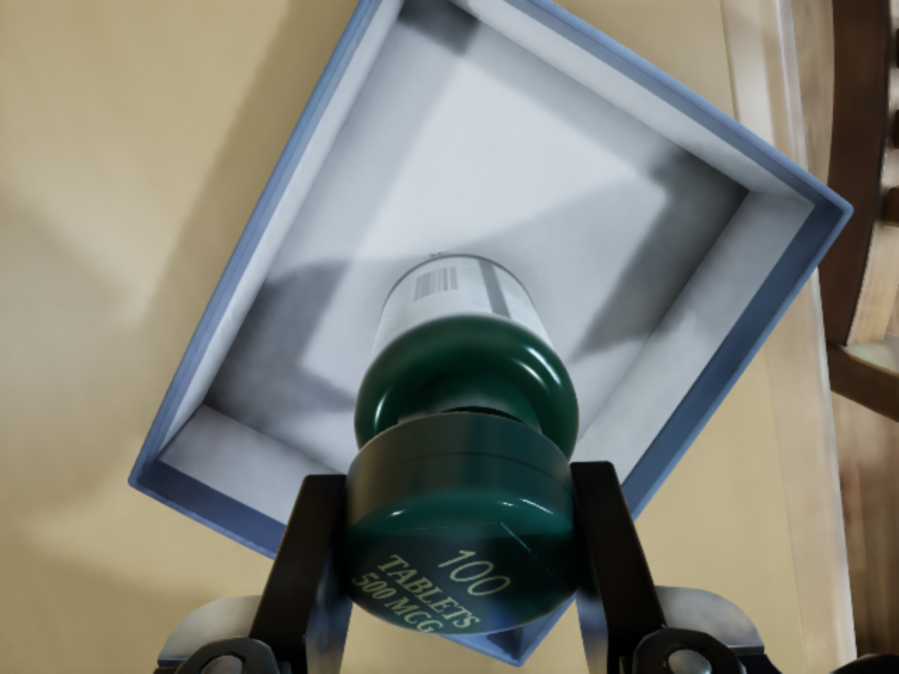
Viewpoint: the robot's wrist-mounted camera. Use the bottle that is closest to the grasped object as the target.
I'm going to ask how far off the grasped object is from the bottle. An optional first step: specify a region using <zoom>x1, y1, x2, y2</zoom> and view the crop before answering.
<zoom>290, 260, 630, 600</zoom>
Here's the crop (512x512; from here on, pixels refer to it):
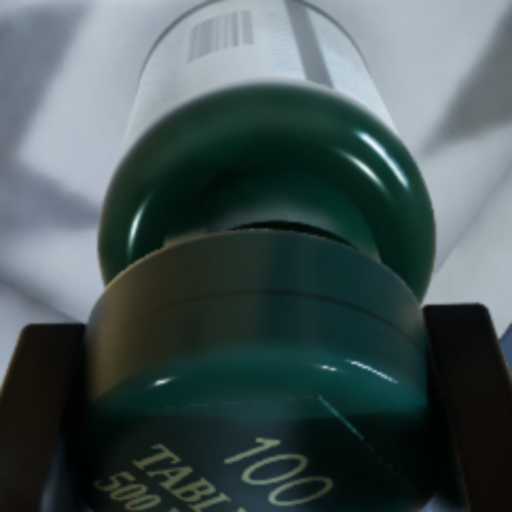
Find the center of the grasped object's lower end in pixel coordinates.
(255, 343)
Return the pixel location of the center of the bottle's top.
(274, 334)
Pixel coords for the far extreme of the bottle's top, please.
(281, 442)
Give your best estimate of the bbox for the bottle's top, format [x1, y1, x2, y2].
[152, 220, 398, 440]
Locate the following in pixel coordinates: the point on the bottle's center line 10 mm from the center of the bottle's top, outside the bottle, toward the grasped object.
(278, 376)
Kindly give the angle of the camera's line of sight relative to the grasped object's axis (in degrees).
52.2
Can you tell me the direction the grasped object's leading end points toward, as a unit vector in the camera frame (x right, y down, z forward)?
[-0.01, -0.64, 0.76]
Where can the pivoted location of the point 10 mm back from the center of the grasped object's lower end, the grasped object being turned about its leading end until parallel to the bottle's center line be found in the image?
(258, 389)
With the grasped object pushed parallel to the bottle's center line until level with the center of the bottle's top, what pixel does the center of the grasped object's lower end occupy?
(253, 307)
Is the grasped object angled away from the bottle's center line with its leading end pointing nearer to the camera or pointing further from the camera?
nearer
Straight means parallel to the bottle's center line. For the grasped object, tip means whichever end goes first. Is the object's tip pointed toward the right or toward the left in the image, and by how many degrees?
Toward the right, 1.7°
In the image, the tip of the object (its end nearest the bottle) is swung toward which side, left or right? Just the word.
right
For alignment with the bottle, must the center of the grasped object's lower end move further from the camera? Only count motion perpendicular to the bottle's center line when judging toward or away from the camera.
yes
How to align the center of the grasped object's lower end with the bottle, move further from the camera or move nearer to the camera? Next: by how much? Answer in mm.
3.9 mm further
